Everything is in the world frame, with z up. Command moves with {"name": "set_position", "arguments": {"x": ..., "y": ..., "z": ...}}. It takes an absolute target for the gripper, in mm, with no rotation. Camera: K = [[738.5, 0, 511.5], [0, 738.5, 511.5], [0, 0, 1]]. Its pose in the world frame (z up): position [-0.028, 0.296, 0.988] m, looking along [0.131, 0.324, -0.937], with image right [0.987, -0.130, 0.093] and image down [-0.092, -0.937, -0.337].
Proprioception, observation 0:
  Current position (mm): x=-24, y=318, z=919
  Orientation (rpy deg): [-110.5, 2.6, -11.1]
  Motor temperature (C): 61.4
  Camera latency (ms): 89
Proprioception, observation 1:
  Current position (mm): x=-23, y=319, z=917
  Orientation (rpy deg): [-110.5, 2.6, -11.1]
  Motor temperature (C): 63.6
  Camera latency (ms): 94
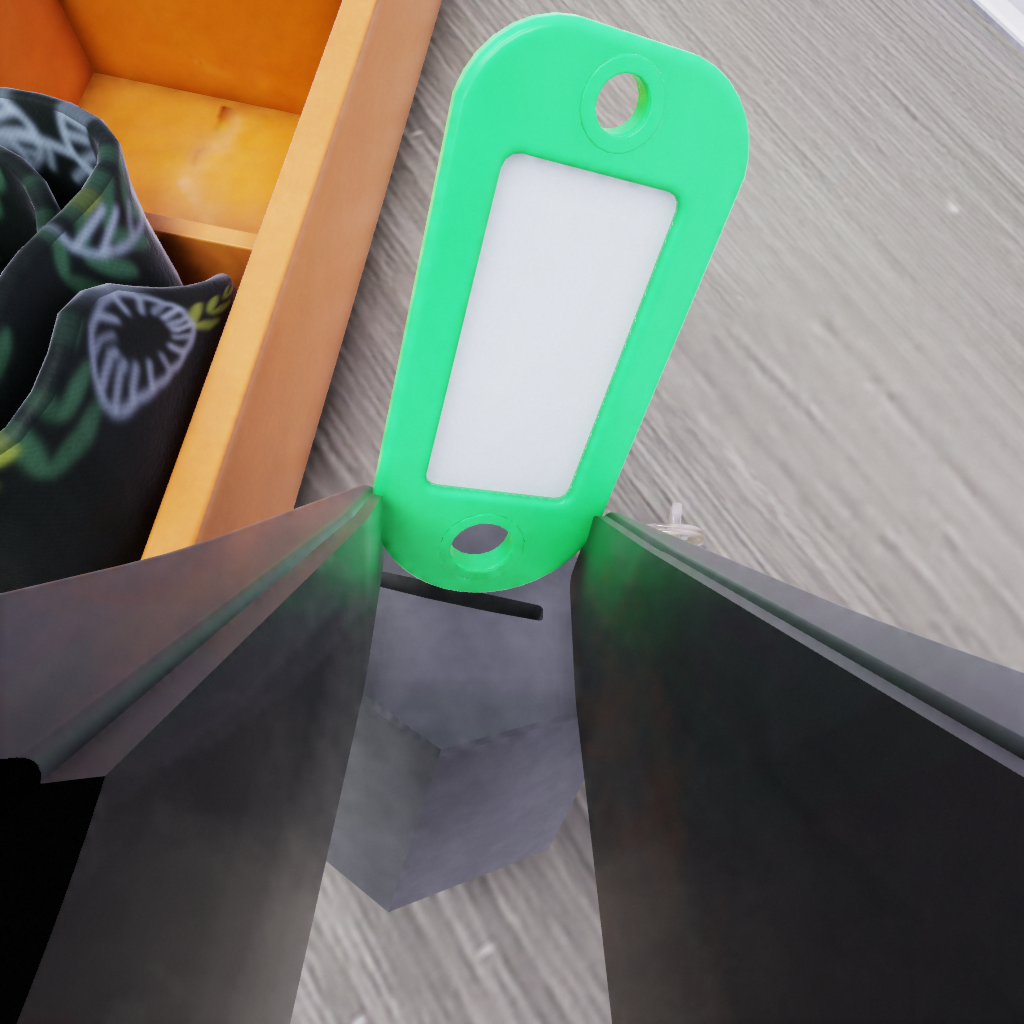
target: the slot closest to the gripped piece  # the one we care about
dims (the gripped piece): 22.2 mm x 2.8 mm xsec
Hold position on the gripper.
{"name": "set_position", "arguments": {"x": -23, "y": 319, "z": 917}}
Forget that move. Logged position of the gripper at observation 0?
x=-24, y=318, z=919
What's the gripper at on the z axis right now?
917 mm
